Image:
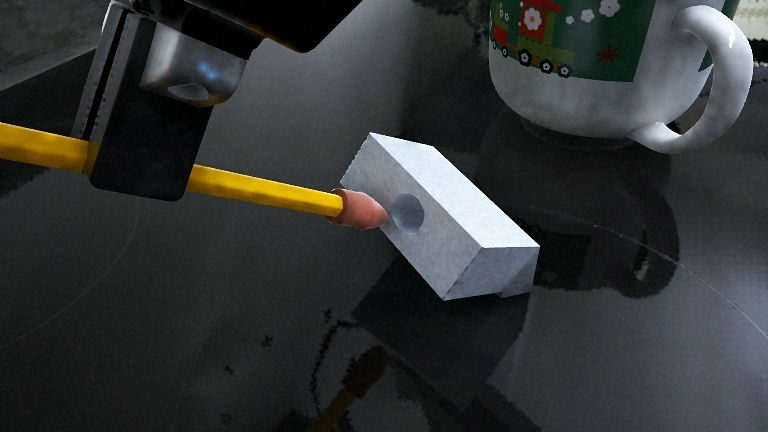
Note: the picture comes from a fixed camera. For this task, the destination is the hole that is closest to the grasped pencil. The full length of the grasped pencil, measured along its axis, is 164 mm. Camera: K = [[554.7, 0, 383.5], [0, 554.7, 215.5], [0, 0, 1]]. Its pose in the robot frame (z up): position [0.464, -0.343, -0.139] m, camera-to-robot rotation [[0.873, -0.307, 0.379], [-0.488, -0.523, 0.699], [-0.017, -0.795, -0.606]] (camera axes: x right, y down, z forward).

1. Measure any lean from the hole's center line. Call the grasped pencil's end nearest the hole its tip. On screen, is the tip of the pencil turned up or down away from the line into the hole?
down
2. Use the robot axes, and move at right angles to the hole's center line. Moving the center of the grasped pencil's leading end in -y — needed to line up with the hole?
Yes
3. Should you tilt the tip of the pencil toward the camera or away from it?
away
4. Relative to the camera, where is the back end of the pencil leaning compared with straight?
Away from the camera
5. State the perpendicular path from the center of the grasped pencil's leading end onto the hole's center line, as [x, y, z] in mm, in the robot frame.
[4.7, -8.4, 4.5]
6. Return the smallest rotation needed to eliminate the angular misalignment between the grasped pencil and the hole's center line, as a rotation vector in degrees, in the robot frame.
[3, -4, 3]
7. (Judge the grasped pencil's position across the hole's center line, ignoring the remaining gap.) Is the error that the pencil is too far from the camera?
Yes
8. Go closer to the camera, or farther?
Closer.
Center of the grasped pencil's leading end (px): (381, 214)
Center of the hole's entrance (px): (407, 212)
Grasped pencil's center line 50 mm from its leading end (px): (265, 192)
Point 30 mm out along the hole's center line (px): (346, 209)
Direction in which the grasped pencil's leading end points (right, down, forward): [0.66, 0.13, 0.74]
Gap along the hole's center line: 1.5 mm
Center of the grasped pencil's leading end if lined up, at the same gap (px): (404, 212)
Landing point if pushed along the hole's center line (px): (383, 214)
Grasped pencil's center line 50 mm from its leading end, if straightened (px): (267, 208)
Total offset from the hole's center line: 10.6 mm
